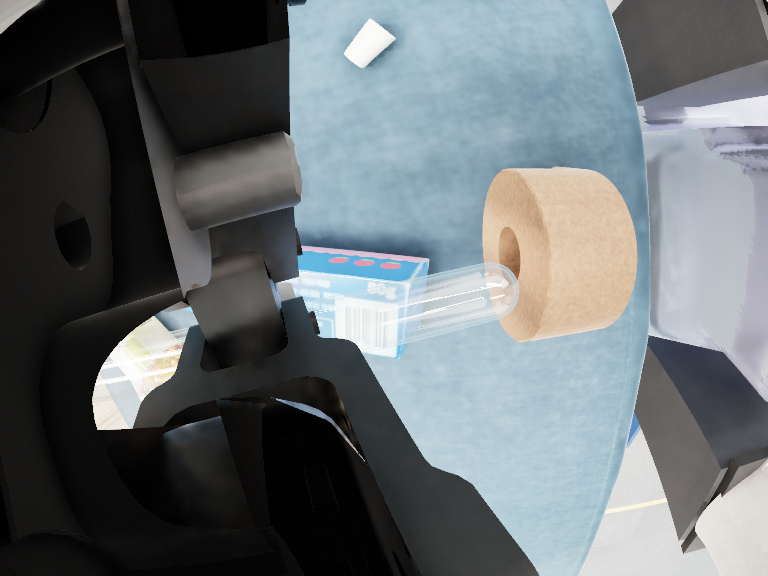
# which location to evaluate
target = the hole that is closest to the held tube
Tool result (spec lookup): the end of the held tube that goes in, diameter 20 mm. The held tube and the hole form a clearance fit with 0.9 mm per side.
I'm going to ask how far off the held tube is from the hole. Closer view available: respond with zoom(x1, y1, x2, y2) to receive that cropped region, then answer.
zoom(340, 150, 600, 410)
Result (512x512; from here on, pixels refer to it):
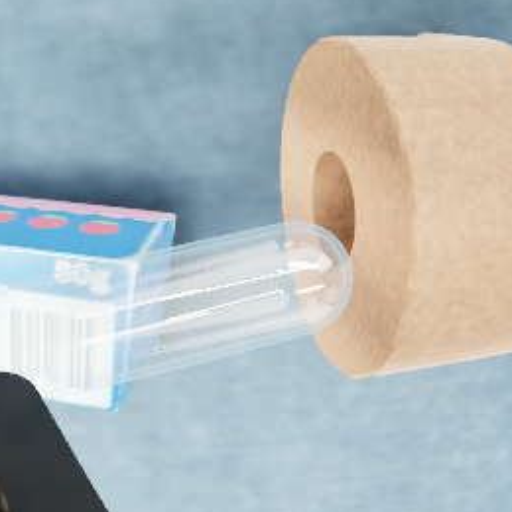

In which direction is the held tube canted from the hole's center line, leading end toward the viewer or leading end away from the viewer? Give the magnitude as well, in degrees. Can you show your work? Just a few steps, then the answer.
If it were straight, the held tube would be seen about 68° from end-on
It's seen about 62° from end-on
Its back end leans 68 - 62 = 6° toward the viewer, so its leading end points away from the viewer
So: away, 6 degrees

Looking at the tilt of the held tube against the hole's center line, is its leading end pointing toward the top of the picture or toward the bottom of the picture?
up

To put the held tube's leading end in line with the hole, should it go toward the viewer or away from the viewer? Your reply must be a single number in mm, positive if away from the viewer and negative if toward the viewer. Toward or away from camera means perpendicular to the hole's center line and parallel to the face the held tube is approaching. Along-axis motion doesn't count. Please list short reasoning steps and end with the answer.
Leading end at (344, 266), hole at (332, 208)
Gap along the axis ≈ 1.1 mm
Pushed straight in, it lands at (350, 265)
Its miss has a component of 12.4 px toward the viewer
Scale that way ≈ 2.01 px/mm
Offset = 12.4 / 2.01 = 6.2 mm
So: 6.2

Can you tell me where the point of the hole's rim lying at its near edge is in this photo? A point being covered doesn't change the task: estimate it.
(354, 203)

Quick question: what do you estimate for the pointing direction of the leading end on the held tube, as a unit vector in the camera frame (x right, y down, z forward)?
[0.97, -0.21, 0.13]

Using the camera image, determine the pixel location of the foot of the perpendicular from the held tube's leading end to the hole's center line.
(326, 209)

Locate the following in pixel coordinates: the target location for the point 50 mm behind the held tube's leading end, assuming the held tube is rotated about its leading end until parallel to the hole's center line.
(66, 295)
